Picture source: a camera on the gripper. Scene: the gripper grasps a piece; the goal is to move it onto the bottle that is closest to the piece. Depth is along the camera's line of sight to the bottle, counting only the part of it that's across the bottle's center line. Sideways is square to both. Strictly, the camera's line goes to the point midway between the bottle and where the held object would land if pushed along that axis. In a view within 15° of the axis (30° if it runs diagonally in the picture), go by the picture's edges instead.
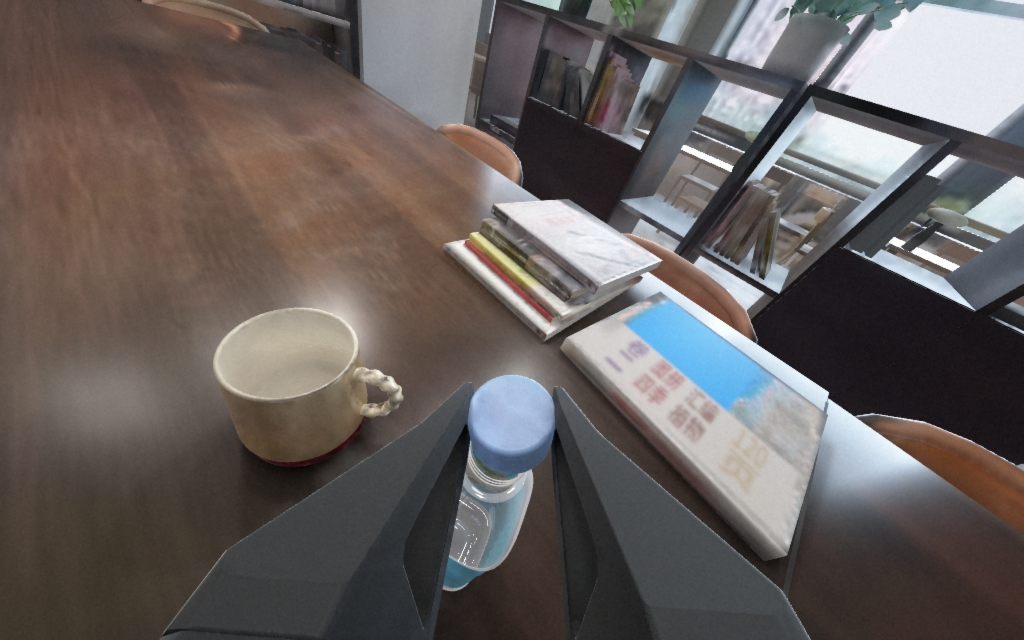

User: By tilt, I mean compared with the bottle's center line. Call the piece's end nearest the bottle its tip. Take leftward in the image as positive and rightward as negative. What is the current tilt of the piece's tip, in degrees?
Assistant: -13°

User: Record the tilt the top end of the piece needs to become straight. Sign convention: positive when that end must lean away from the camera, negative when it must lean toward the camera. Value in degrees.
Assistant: 9°

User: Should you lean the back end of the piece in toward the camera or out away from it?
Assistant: away

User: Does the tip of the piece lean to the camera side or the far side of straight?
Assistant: It leans to the far side, by 9°.
